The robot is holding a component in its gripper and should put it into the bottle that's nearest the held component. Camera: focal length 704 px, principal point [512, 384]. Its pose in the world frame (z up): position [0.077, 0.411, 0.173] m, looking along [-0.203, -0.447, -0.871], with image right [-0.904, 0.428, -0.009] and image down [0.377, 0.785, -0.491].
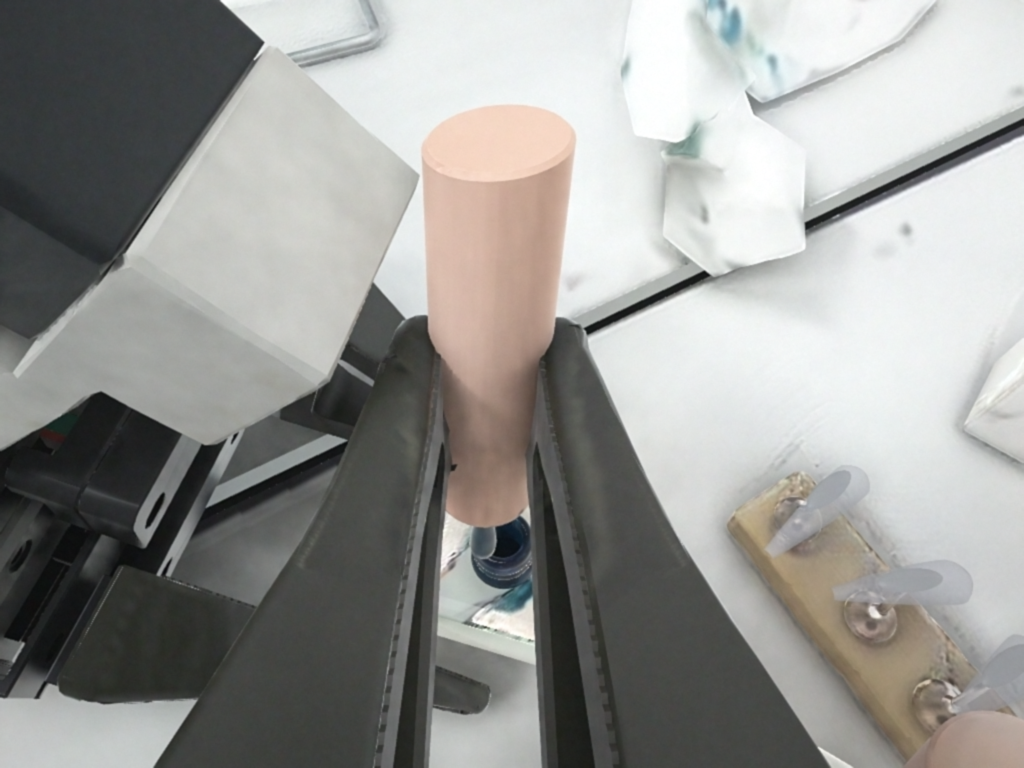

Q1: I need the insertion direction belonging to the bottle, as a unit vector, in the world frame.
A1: [0.00, 0.00, -1.00]

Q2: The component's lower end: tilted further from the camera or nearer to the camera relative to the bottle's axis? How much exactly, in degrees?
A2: nearer, 7 degrees

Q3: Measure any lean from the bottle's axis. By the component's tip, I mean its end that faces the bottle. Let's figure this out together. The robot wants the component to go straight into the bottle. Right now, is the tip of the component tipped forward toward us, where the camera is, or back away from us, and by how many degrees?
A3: Forward toward us, 7 degrees.

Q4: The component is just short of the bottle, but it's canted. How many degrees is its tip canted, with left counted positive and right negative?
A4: +4°

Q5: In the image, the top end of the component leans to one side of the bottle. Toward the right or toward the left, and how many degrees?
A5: Toward the right, 4°

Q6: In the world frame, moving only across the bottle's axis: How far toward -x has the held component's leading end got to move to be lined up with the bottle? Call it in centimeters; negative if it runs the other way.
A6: 0.49

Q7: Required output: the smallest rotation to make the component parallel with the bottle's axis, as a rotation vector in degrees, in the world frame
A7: [-6, 6, 0]

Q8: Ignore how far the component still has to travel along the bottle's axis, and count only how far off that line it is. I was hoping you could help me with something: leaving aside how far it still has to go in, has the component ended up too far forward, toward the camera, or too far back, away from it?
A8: forward

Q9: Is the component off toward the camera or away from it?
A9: toward

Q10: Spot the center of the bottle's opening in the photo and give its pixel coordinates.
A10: [503, 537]

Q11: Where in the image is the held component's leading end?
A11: [482, 550]

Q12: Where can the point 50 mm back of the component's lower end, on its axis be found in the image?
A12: [489, 383]

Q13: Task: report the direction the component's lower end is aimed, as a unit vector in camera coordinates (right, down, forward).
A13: [-0.05, 0.61, 0.79]

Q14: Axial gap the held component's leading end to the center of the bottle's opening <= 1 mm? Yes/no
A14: no

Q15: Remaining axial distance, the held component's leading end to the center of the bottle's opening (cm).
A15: 0.47 cm

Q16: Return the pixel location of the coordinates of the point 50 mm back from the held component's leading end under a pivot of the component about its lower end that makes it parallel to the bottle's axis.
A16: [463, 431]

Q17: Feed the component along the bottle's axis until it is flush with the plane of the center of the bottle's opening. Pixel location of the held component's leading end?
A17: [483, 557]
